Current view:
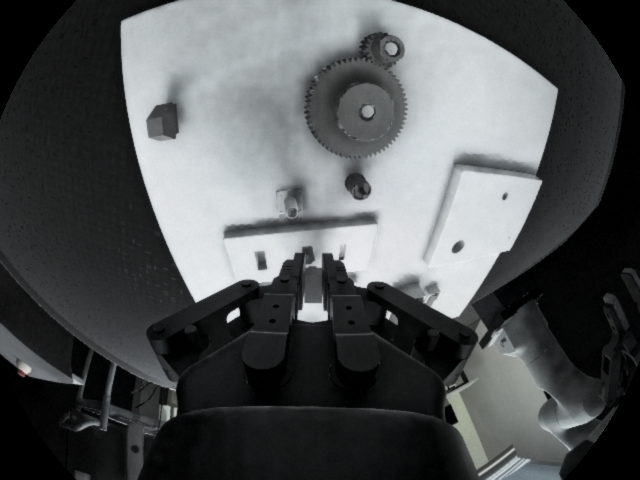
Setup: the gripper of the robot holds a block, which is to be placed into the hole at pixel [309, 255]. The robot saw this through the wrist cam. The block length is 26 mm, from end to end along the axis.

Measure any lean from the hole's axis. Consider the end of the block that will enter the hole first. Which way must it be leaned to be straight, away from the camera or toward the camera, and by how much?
Toward the camera, 28°

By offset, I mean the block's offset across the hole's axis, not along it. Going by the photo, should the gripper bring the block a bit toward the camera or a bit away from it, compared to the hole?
A bit toward the camera, 12.5 mm.

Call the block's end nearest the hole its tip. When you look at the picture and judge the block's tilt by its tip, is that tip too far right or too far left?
The tip is too far right.
